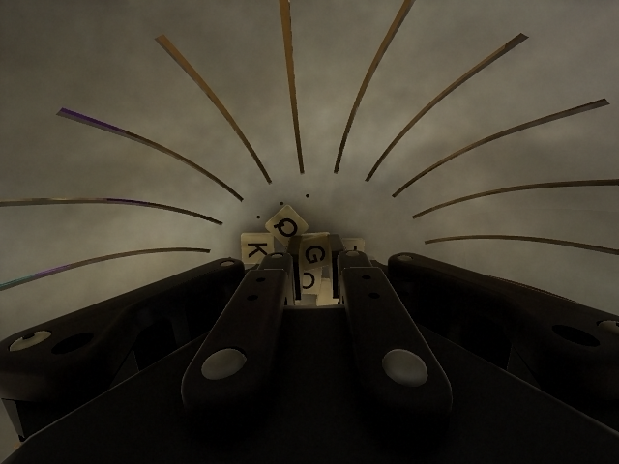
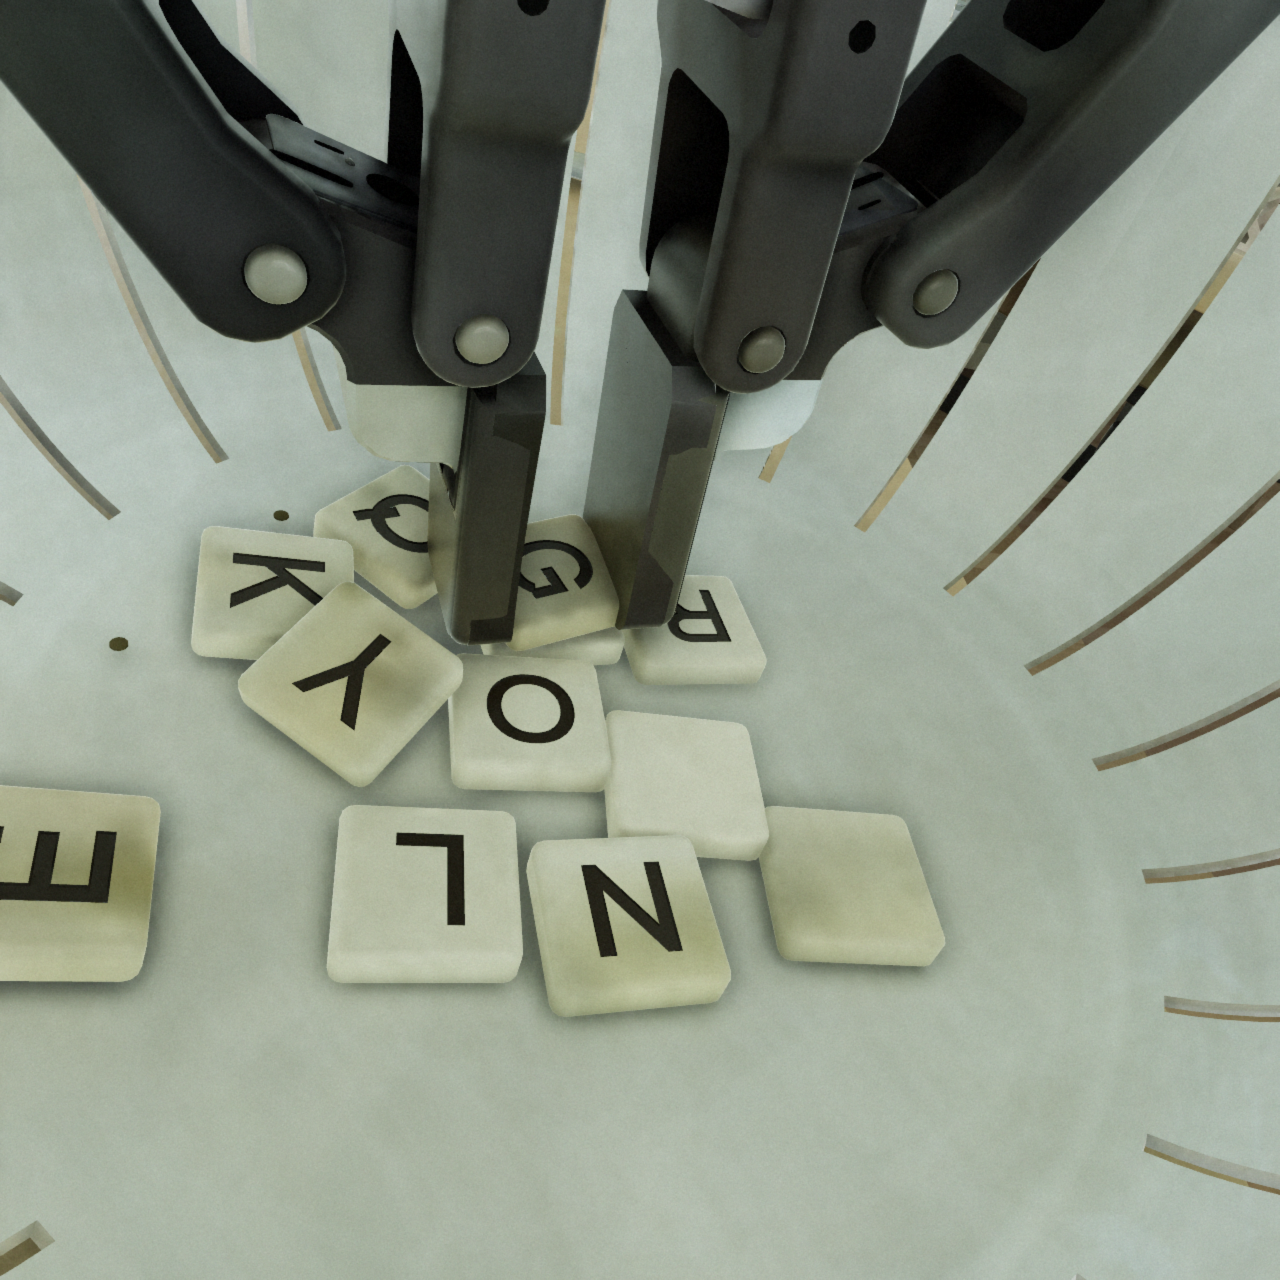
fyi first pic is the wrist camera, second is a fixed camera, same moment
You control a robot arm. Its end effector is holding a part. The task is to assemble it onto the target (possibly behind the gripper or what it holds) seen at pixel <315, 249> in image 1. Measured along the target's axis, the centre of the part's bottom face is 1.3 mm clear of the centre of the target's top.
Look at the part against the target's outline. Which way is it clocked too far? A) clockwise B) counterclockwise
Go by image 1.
B
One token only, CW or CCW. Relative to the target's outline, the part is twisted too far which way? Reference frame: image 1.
CCW
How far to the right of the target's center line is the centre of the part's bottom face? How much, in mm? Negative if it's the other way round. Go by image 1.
0
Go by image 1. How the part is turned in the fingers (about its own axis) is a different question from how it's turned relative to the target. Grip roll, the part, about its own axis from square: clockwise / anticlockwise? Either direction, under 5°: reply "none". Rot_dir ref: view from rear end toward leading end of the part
anticlockwise
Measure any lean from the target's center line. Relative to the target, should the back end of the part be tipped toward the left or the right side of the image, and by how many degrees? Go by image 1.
Toward the right side, 3.8 degrees
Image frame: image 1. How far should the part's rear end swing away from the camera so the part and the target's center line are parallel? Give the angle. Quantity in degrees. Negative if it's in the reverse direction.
-1.0
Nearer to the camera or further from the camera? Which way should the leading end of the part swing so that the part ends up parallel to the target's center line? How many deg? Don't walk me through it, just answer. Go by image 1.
further, 1.0°
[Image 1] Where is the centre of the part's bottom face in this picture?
[315, 250]
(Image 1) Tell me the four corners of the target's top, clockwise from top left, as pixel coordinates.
[298, 235], [330, 233], [331, 263], [301, 265]
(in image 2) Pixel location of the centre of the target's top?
[545, 596]
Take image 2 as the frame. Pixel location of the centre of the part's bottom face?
[545, 591]
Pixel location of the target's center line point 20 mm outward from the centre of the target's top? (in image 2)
[574, 477]
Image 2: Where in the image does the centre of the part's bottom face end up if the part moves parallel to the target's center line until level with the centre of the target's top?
[543, 598]
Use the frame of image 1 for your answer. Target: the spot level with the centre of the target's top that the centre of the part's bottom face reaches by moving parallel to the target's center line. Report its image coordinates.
[315, 250]
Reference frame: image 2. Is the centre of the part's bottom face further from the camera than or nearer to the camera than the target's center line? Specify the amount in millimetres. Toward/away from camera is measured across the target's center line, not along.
nearer, 1 mm
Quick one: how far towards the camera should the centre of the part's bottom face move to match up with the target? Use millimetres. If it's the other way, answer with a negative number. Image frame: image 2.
-1
